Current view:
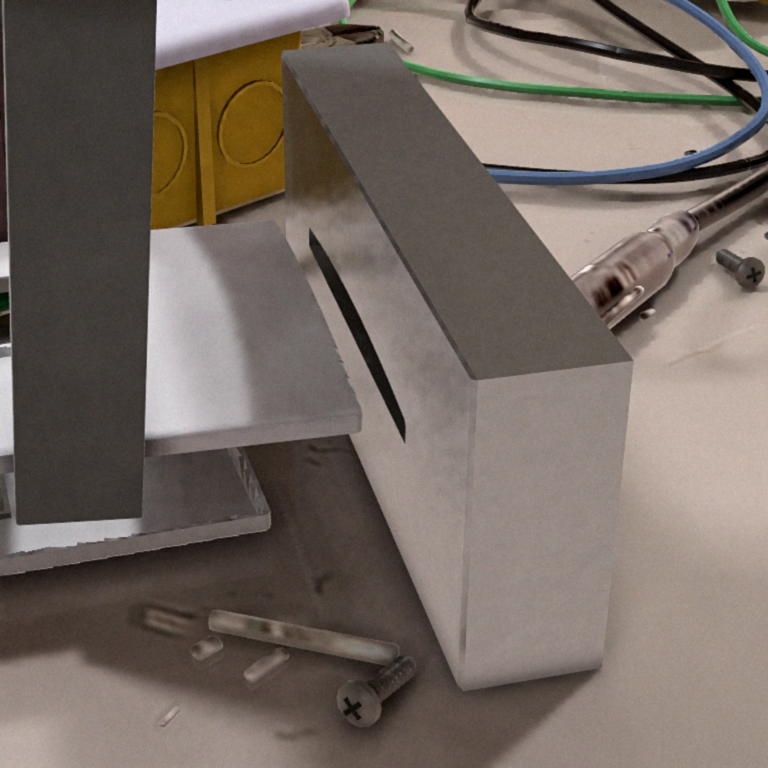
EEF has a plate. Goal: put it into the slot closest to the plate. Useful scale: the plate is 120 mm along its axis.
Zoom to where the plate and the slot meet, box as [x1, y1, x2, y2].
[130, 30, 570, 470]
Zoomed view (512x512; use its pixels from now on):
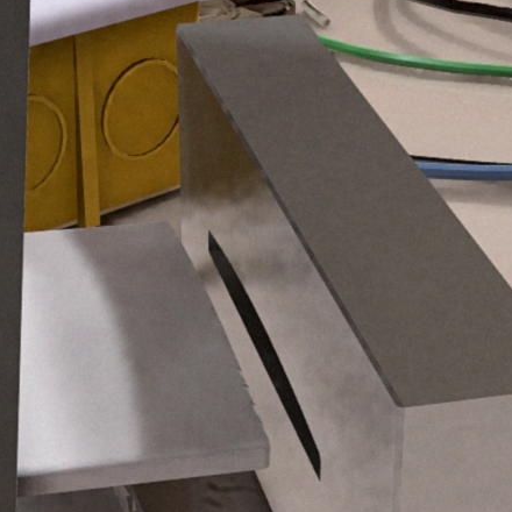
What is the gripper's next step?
Shift the plate 3 mm toward the bottom of the picture and 3 mm further from the camera. Then push it straight in.
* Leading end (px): (215, 323)
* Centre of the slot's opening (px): (258, 334)
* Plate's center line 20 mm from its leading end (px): (95, 335)
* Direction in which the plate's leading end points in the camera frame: [0.97, -0.10, 0.22]
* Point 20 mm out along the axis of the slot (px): (141, 348)
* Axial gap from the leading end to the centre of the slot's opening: 8 mm
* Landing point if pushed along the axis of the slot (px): (260, 318)
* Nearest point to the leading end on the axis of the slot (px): (214, 339)
